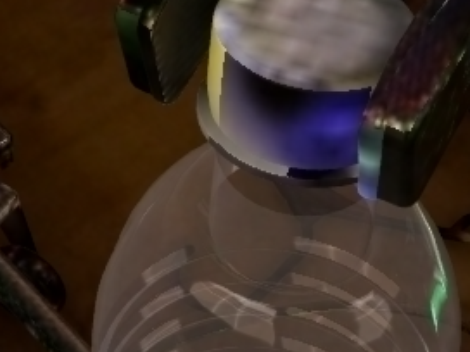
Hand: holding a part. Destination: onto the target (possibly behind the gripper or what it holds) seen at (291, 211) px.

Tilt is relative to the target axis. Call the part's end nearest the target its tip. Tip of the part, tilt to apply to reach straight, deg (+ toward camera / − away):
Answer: -10°
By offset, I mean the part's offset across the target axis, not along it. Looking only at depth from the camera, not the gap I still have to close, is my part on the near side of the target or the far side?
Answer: It's on the far side.
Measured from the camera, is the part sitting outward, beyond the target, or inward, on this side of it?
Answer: Outward
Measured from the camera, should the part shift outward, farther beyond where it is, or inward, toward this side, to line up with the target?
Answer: Inward
